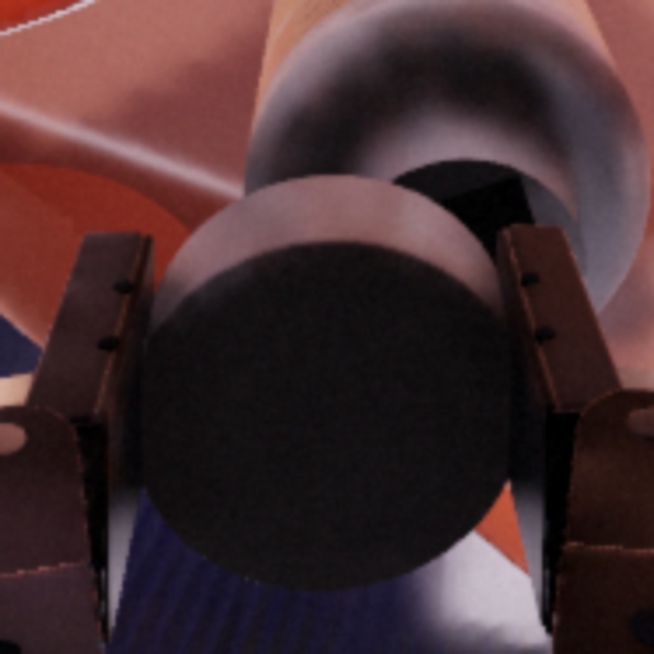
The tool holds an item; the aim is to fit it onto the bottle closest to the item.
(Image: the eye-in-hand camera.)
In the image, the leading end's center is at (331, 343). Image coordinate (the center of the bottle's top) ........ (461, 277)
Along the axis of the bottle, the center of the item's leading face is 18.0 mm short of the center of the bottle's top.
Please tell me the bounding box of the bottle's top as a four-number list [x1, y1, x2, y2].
[332, 158, 587, 392]
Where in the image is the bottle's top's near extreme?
(457, 158)
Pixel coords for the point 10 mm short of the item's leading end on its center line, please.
(330, 396)
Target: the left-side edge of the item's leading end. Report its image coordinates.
(146, 357)
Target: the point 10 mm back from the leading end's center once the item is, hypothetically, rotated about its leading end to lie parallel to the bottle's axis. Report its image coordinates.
(328, 396)
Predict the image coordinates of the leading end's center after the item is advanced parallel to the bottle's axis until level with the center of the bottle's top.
(334, 263)
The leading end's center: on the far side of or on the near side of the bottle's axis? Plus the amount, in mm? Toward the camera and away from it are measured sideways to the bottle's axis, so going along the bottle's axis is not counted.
near side, 3 mm
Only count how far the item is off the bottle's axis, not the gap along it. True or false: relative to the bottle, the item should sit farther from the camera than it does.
True
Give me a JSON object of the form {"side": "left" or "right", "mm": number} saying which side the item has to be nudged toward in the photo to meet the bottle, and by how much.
{"side": "right", "mm": 15}
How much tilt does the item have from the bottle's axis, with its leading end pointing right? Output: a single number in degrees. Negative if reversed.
-1
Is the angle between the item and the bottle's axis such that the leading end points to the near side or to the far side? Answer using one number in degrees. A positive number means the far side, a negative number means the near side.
0
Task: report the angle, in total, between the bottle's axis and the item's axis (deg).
1°
